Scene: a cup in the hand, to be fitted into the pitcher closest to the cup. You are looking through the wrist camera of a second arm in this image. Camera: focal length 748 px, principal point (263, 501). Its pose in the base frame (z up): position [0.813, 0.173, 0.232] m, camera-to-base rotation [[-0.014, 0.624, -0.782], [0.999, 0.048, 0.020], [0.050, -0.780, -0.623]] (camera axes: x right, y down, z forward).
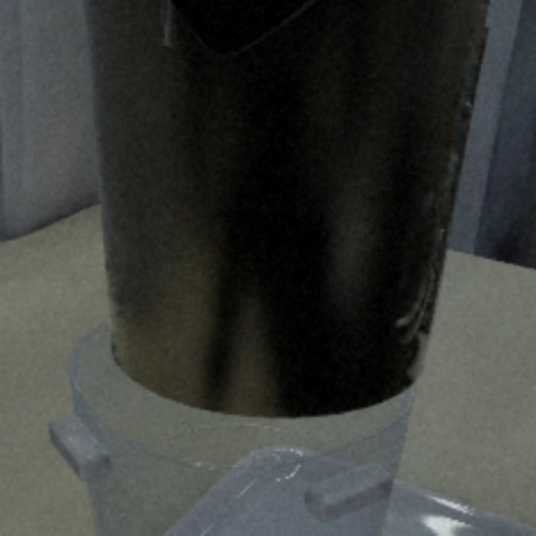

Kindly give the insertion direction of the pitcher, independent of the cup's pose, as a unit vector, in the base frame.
[0.00, 0.00, -1.00]
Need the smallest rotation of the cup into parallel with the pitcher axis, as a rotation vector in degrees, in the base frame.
[-1, 4, 0]
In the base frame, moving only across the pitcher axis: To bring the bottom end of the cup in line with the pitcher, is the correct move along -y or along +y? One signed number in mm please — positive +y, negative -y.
-6
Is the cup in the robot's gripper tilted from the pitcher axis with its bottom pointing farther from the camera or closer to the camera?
Closer
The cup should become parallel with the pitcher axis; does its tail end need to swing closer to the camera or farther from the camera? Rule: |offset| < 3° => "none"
Closer
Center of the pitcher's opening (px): (240, 364)
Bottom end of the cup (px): (268, 345)
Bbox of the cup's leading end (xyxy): [111, 292, 425, 420]
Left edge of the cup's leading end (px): (113, 339)
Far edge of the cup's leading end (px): (269, 292)
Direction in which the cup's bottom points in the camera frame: [-0.04, 0.82, 0.57]
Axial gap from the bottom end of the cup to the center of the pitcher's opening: 6 mm
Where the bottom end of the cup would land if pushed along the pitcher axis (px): (267, 370)
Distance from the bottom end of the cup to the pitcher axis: 7 mm
